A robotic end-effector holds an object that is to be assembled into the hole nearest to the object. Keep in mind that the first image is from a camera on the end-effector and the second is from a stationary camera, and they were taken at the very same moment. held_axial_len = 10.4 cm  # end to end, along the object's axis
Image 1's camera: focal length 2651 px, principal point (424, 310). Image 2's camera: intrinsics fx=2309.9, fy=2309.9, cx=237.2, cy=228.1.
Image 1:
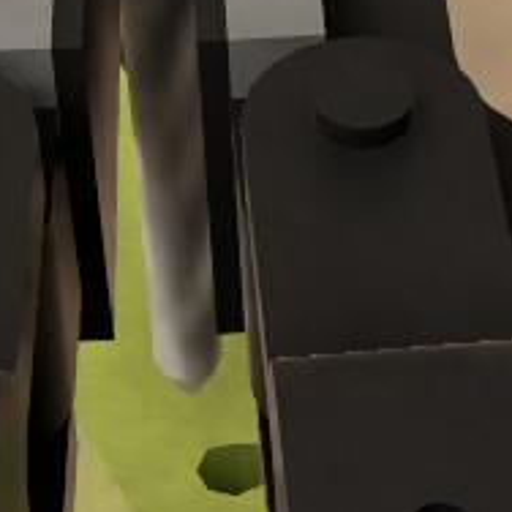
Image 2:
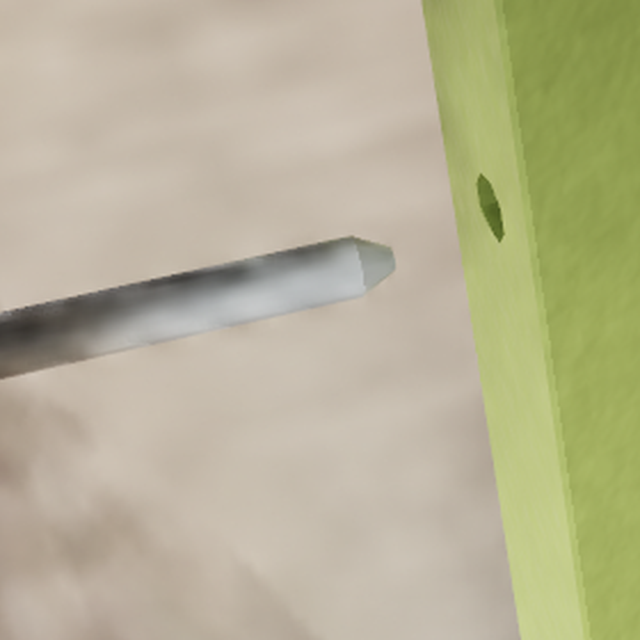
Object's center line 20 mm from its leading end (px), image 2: (158, 311)
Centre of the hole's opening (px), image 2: (490, 208)
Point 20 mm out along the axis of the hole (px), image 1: (200, 284)
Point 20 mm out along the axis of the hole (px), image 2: (265, 274)

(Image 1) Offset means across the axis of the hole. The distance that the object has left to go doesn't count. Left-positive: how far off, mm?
2 mm

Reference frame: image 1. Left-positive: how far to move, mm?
-2 mm
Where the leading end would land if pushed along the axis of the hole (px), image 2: (500, 226)
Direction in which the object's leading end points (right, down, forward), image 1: [-0.01, 0.72, 0.70]

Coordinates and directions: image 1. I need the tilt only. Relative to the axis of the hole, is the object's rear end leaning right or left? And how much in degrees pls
4.9° right

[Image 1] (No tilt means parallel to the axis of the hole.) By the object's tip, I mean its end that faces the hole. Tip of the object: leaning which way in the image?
Left
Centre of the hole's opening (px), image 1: (235, 466)
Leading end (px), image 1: (191, 385)
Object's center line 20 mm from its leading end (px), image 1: (175, 189)
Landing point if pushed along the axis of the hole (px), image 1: (208, 469)
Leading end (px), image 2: (393, 258)
